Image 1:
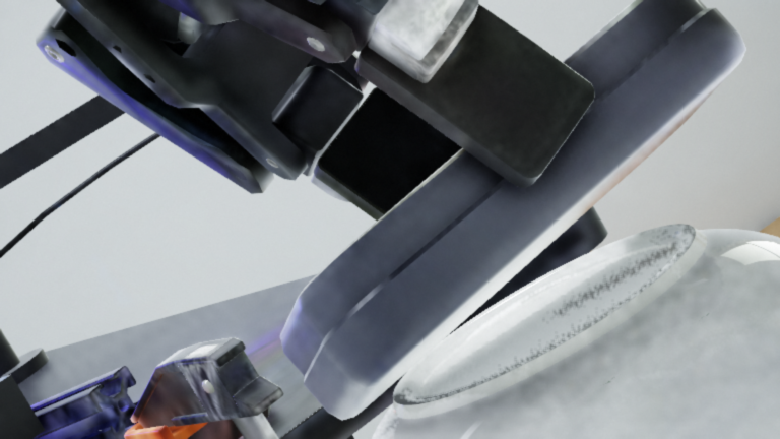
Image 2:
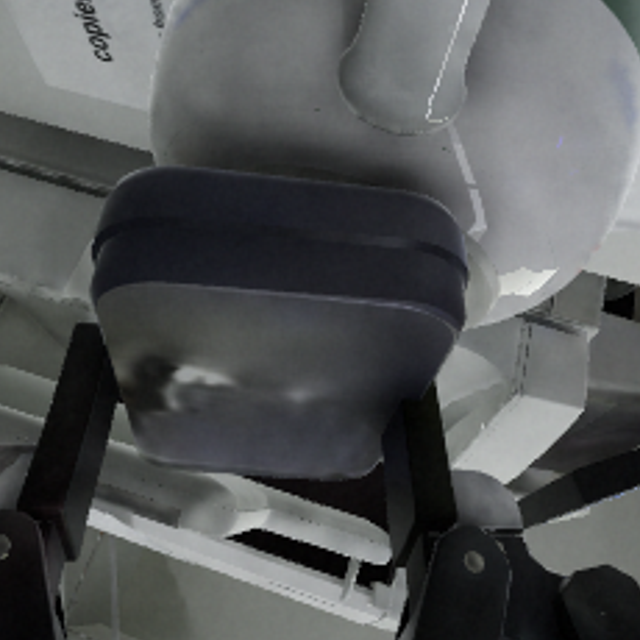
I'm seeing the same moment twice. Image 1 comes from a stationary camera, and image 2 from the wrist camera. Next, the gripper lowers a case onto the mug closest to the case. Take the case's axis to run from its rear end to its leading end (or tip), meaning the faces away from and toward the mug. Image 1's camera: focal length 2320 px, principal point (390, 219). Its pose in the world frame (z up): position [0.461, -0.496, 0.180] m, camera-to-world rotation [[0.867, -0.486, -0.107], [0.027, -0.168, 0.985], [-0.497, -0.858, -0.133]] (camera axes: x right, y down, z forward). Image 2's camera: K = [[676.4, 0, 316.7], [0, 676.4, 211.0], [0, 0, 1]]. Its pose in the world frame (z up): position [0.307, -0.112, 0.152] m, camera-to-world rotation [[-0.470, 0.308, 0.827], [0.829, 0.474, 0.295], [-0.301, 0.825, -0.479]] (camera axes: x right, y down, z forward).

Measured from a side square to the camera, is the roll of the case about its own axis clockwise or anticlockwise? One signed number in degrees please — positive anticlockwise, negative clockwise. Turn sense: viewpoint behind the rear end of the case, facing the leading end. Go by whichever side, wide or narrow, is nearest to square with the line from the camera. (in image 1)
19
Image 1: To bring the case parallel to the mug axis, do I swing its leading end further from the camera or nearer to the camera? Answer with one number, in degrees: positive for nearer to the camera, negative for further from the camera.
-12
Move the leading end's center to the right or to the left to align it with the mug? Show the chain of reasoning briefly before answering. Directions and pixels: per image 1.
Leading end at (544, 242), mug at (542, 312)
Gap along the axis ≈ 13.1 mm
Pushed straight on, it lands at (578, 301)
Its miss has a component of 36.6 px to the right
Scale that way ≈ 5.26 px/mm
Offset = 36.6 / 5.26 = 7.0 mm
Final answer: left
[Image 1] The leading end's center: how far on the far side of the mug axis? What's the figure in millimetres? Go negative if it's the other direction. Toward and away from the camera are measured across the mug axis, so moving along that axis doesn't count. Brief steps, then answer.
Image 1: leading end at (544, 242), mug at (542, 312)
Image 2: leading end at (274, 315), mug at (337, 269)
Let g be the gap along the axis, d the offset away from image 1's camera, and s the offset to the right in image 1
s ≈ 7.0 mm
In image 1 it looks 11.3 mm out along the axis: 0.98 g + 0.2 d = 11.3
In image 2 it looks -9.7 mm across the axis (right is positive): 0.94 d - 0.34 s = -9.7
Solving: g = 13.1 mm, d = -7.8 mm
Final answer: -7.8
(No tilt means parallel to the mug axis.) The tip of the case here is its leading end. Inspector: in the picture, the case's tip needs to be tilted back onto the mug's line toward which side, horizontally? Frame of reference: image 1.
Left
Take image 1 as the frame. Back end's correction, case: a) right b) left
a
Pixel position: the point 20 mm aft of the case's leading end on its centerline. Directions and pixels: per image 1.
(473, 163)
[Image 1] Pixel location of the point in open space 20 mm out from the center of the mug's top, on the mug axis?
(491, 223)
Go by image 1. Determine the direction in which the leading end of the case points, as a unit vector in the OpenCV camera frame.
[0.67, 0.74, -0.09]
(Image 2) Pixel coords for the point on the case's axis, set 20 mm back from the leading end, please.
(268, 407)
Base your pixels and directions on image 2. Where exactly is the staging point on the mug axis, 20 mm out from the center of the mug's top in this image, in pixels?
(309, 355)
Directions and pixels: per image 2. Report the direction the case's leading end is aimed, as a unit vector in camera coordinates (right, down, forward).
[0.02, -0.81, 0.59]
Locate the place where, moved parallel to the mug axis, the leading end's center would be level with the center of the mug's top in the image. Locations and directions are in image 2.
(293, 262)
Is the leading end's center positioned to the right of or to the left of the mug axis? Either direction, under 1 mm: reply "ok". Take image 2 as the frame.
left
